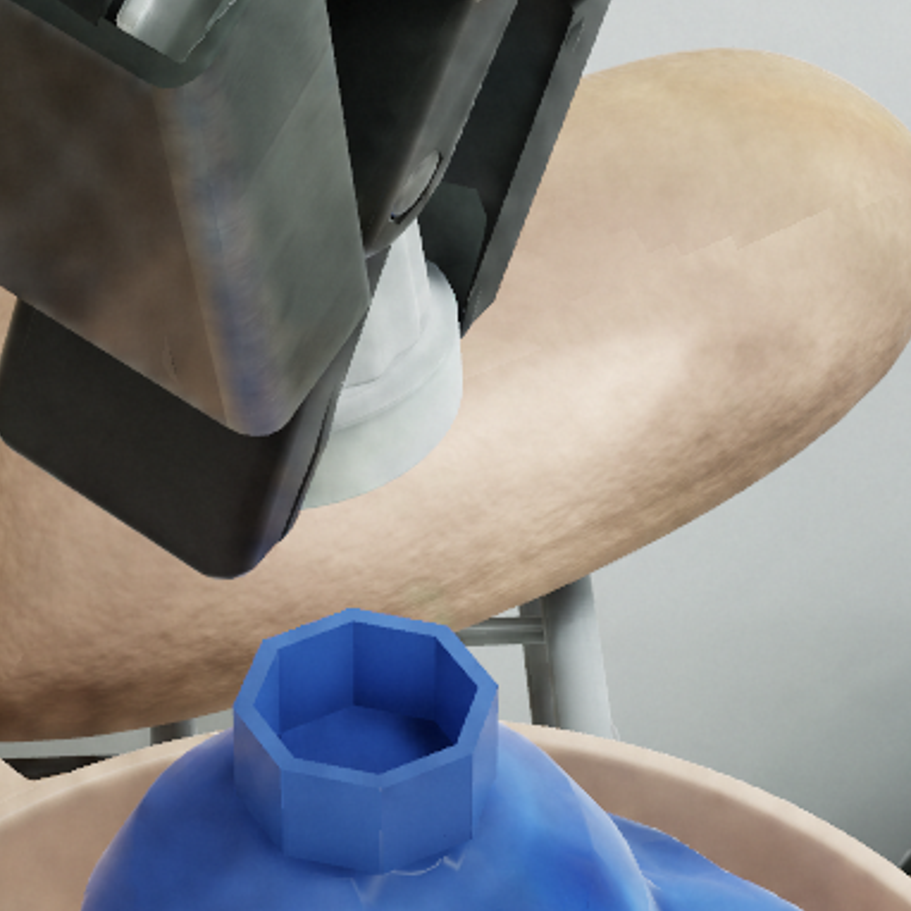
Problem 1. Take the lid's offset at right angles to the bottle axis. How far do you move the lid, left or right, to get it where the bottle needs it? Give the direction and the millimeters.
5.1 mm right
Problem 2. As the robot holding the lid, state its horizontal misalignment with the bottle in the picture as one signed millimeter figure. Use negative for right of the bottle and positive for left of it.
+5.1 mm
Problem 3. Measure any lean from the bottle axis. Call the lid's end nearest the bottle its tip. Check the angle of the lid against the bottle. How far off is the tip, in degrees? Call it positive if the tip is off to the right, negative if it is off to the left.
+6°
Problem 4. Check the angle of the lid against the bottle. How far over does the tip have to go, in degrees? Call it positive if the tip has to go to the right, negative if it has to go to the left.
-6°
